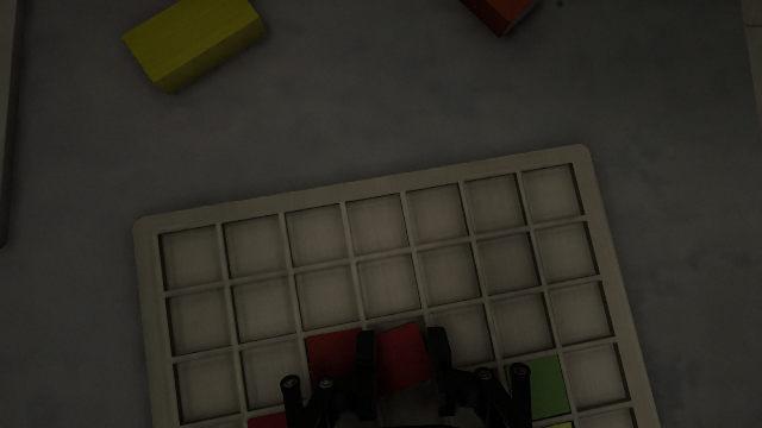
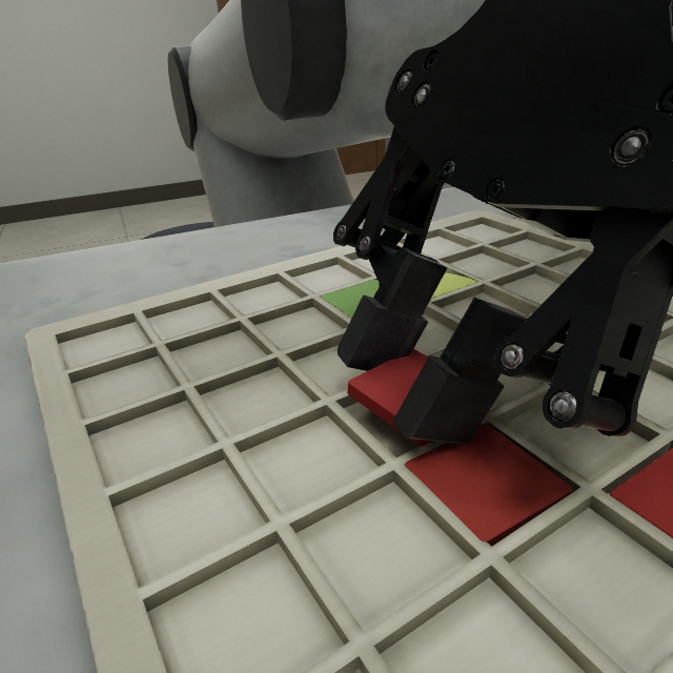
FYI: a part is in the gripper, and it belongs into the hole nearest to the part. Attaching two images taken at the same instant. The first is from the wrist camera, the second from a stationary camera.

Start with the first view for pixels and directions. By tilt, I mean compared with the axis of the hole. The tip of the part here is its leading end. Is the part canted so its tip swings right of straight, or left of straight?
Right

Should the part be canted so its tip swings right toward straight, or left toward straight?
Left

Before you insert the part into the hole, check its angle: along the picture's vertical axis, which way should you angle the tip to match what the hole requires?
Down

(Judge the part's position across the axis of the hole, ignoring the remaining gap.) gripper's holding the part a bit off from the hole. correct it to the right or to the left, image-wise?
to the right

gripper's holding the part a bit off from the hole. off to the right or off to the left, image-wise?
to the left

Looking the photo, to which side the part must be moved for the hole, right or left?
Right

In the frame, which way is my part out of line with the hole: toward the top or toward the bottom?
bottom

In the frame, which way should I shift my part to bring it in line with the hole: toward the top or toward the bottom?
top

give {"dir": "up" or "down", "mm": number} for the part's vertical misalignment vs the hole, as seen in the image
{"dir": "down", "mm": 2}

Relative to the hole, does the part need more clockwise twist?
Yes.

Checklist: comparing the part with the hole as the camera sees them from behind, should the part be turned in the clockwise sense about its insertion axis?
Yes
